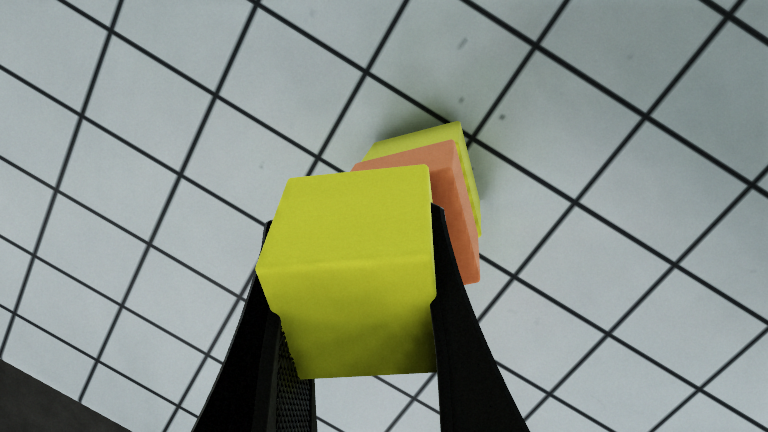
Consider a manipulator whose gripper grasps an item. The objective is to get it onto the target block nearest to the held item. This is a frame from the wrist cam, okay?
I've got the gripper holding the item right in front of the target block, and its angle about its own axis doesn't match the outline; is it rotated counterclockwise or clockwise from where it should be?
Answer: It's rotated 10° clockwise from where it should be.
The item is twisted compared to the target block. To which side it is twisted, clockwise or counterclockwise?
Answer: Clockwise
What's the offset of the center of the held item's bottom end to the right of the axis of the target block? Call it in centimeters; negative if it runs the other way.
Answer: -1.08
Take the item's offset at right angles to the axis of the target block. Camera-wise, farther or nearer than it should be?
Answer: Nearer
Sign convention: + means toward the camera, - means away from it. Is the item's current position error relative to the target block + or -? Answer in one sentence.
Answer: The error is +.
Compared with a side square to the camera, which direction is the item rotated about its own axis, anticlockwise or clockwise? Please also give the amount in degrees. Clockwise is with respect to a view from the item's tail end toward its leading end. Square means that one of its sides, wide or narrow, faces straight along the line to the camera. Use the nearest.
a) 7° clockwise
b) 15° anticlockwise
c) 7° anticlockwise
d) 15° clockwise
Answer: b
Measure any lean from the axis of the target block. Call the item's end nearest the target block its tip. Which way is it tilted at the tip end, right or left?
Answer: left
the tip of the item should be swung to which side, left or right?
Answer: right
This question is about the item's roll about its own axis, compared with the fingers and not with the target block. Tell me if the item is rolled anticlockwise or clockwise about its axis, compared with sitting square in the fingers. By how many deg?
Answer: 1° clockwise
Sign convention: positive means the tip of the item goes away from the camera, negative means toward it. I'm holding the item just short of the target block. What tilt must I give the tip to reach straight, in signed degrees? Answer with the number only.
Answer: 12
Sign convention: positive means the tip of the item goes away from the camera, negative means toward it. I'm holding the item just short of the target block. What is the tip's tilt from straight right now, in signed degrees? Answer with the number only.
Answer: -12
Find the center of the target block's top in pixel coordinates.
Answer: [406, 240]
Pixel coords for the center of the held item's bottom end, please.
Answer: [368, 227]
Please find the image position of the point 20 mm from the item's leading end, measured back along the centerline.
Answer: [361, 279]
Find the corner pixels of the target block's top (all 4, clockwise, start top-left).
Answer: [329, 196], [451, 166], [481, 284], [366, 305]
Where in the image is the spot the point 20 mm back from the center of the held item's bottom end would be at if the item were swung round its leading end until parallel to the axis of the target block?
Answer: [352, 261]
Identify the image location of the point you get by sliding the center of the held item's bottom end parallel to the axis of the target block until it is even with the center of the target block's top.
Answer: [372, 217]
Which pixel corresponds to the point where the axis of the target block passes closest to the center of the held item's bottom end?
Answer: [403, 250]
